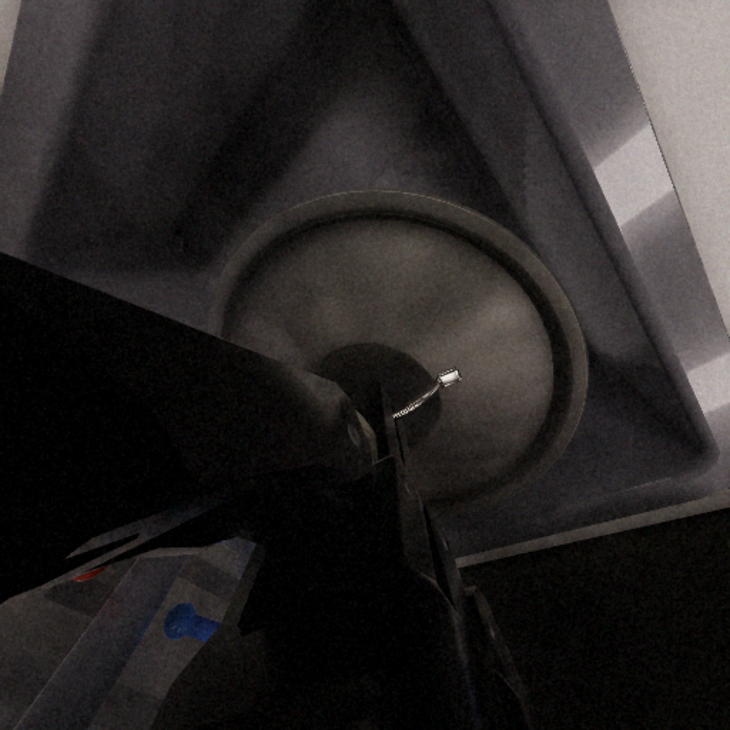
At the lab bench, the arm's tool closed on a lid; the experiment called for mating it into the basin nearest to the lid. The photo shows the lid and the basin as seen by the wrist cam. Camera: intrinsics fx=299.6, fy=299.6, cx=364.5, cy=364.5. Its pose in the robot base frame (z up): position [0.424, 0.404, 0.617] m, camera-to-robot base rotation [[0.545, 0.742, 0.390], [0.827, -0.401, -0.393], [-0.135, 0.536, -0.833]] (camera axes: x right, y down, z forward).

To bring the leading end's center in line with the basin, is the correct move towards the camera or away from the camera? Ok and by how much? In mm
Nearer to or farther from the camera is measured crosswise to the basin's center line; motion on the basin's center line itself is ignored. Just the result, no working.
0 mm
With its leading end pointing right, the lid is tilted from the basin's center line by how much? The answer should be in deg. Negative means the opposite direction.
6
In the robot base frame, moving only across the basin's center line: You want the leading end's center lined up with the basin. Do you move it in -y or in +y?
-y
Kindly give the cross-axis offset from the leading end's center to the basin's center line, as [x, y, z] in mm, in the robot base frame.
[-1.8, -1.4, 0.0]
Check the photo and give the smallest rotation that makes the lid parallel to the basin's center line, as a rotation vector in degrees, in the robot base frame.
[-4, 5, 0]
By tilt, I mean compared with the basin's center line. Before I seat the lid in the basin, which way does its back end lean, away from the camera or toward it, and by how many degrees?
Toward the camera, by 2 degrees.
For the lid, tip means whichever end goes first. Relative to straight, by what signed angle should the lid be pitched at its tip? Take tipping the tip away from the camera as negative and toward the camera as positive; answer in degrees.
+2°
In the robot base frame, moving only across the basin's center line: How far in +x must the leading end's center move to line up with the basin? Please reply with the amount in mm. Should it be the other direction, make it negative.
-2
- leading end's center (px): (377, 387)
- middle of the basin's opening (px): (373, 374)
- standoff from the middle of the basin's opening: 7 mm
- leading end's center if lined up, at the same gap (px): (371, 384)
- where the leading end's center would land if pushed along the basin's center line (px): (379, 376)
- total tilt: 6°
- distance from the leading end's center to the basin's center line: 2 mm
